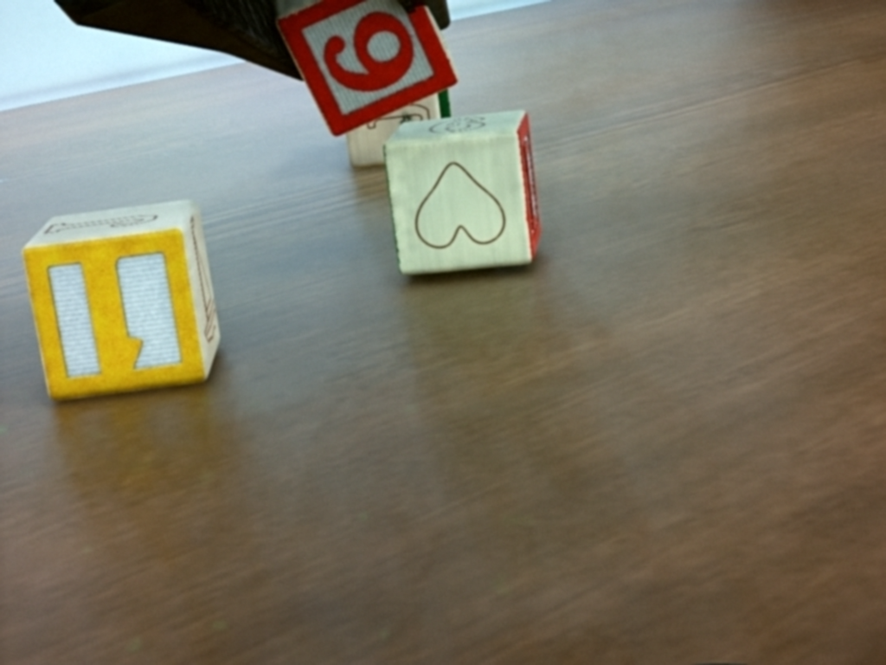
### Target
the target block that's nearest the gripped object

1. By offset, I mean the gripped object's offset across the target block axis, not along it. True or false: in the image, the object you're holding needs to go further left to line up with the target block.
False

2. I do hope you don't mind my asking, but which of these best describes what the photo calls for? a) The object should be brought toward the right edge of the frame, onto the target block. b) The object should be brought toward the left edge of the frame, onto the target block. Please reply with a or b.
a

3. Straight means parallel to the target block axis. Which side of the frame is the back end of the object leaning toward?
Left

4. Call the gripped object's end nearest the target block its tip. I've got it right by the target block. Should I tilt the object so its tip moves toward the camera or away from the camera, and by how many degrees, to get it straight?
Tip toward the camera, 18°

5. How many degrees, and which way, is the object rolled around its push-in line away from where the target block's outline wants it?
9° counterclockwise.

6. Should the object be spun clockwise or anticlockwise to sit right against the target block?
clockwise

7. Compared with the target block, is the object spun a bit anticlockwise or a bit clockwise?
anticlockwise
